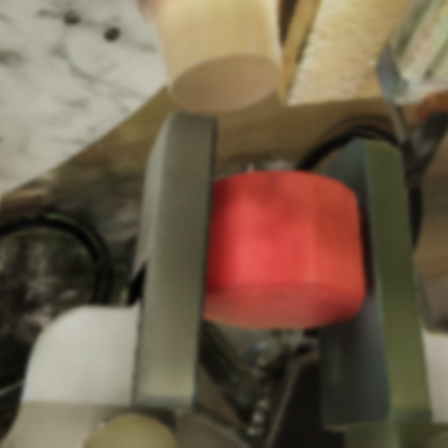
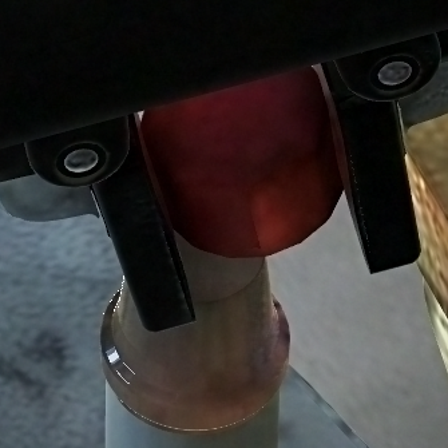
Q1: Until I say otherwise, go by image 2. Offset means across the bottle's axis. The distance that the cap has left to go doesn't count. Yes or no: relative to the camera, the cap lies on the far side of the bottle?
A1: No
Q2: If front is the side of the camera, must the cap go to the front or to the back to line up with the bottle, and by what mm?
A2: To the back, 3.0 mm.
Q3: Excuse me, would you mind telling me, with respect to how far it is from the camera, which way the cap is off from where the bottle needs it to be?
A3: Too near the camera
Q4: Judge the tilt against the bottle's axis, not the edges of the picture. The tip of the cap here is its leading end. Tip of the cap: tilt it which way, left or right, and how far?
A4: 11° to the left
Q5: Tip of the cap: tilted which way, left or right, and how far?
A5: 11° to the right
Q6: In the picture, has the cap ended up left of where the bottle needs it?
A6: No
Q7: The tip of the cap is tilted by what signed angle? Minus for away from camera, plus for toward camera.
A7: -4°
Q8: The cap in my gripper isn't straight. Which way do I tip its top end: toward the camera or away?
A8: Away from the camera.
